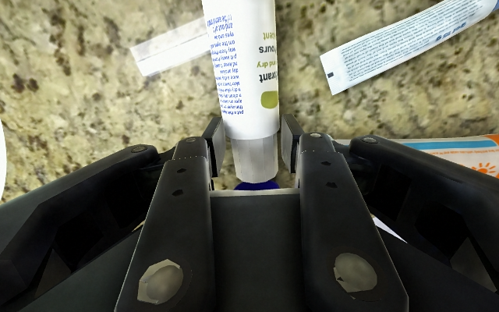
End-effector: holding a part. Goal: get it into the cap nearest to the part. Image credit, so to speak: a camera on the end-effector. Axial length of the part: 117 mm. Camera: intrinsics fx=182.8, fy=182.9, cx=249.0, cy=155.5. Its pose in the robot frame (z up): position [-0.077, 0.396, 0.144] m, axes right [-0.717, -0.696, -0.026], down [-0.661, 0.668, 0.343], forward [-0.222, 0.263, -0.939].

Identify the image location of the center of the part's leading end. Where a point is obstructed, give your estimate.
(256, 170)
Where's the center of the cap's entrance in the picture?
(255, 189)
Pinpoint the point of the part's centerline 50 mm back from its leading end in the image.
(249, 105)
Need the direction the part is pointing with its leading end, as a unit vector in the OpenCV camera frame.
[0.11, 0.88, 0.47]
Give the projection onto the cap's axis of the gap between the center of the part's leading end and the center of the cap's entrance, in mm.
14.1 mm
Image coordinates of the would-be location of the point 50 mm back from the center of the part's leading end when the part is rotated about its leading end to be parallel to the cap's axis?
(249, 103)
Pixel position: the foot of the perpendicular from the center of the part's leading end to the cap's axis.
(253, 173)
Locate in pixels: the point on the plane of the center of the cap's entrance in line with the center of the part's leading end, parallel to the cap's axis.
(258, 186)
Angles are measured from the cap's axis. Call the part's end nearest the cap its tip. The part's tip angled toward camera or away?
away
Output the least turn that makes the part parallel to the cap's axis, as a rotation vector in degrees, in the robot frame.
[6, 7, 1]
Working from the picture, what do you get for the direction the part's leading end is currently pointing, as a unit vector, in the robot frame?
[-0.76, 0.63, -0.14]
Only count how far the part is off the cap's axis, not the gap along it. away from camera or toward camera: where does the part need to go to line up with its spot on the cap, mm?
toward camera, 3.9 mm
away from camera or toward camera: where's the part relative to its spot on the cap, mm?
away from camera, 3.9 mm
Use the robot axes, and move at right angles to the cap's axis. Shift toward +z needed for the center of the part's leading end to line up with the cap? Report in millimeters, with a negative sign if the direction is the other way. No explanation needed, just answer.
4.0
